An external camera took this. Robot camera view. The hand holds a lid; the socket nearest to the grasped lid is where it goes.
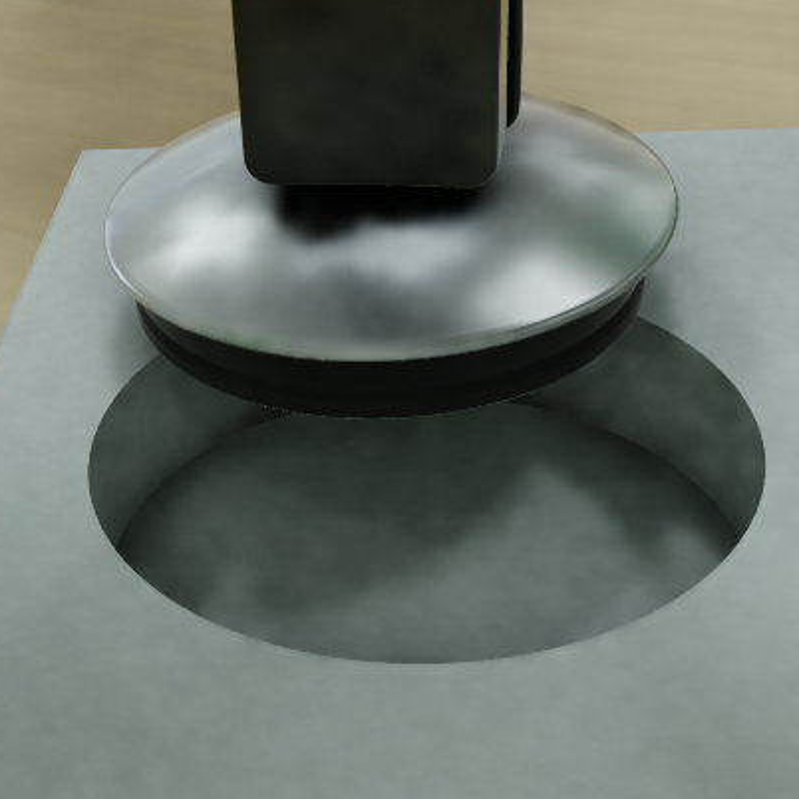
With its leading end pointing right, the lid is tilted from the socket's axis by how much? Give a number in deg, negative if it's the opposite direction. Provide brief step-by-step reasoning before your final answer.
Leading end at (380, 281)
10 mm back along its center line: (376, 189)
If it were straight, that would be at (375, 189)
The difference has a component of 1.4 px right
At about 11.34 px/mm, that's 1.4 / 11.34 = 0.1 mm
Its tail end leans asin(0.1 / 10) = 1° that way, so its leading end points left
Answer: -1
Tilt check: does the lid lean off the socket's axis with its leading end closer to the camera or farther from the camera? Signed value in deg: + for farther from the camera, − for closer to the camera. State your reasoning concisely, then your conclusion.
If it were straight, the lid would be seen about 58° from end-on
It's seen about 59° from end-on
Its tail end leans 59 - 58 = 1° farther from the camera, so its leading end points closer to the camera
Answer: -1
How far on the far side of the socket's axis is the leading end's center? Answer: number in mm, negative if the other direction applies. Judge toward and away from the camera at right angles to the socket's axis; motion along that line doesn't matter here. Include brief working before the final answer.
Leading end at (380, 281), socket at (407, 444)
Gap along the axis ≈ 1.5 mm
Pushed straight in, it lands at (381, 294)
Its miss has a component of 150.5 px farther from the camera
Scale that way ≈ 6.23 px/mm
Offset = 150.5 / 6.23 = 24.2 mm
Answer: 24.2
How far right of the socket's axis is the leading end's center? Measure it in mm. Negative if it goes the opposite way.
-1.6
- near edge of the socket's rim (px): (420, 664)
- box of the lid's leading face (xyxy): [136, 166, 645, 420]
